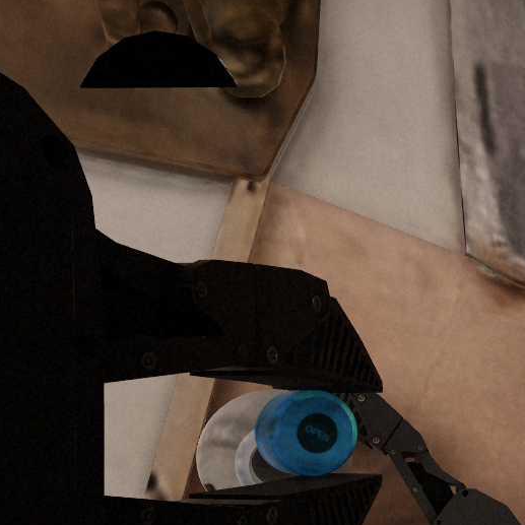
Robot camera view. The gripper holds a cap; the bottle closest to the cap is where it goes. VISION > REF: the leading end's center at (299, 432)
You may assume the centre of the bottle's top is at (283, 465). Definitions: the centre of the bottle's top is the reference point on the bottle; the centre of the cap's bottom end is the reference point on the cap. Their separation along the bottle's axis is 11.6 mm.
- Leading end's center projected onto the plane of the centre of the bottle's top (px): (297, 431)
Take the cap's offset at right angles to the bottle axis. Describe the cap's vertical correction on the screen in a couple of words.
Move it down
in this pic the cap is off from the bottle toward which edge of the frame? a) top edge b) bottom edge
a
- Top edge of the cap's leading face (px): (299, 390)
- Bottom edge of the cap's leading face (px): (299, 474)
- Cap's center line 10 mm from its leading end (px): (309, 432)
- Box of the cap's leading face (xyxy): [254, 390, 340, 474]
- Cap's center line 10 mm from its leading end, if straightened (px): (301, 432)
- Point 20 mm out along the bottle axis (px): (285, 468)
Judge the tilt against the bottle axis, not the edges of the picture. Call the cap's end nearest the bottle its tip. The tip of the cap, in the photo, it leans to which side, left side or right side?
left
